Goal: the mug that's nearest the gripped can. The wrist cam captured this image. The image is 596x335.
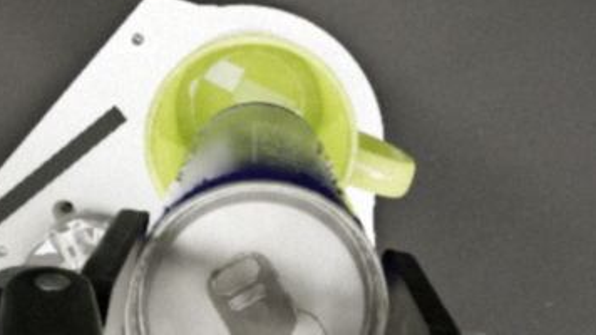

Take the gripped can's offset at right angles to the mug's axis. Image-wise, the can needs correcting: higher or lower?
Higher

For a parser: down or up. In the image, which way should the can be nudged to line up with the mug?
up

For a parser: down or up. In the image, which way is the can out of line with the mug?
down
